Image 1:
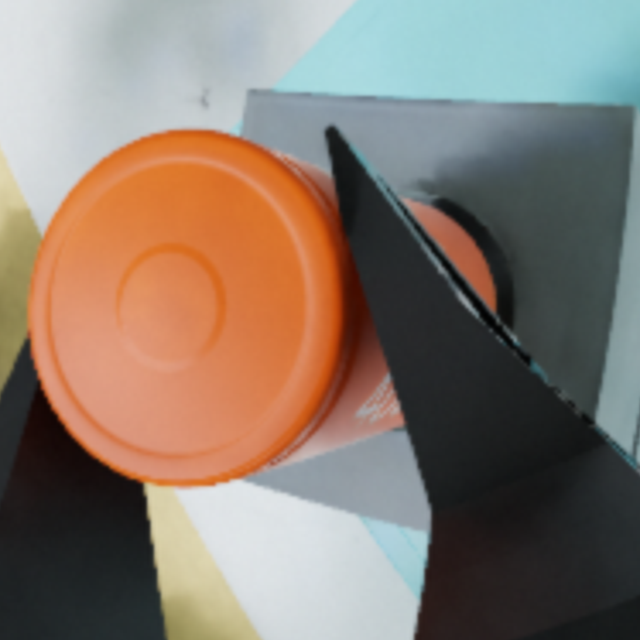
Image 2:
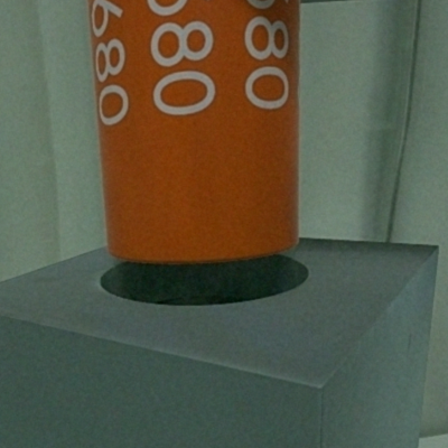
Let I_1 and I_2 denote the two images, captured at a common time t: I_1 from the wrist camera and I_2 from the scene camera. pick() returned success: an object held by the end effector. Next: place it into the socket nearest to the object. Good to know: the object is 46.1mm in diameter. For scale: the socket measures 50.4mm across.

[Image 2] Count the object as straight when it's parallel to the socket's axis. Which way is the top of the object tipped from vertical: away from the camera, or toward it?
away
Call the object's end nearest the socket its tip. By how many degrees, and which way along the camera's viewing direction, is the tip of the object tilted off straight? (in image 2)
4° toward the camera
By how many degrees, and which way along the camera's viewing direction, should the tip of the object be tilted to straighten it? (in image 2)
4° away from the camera
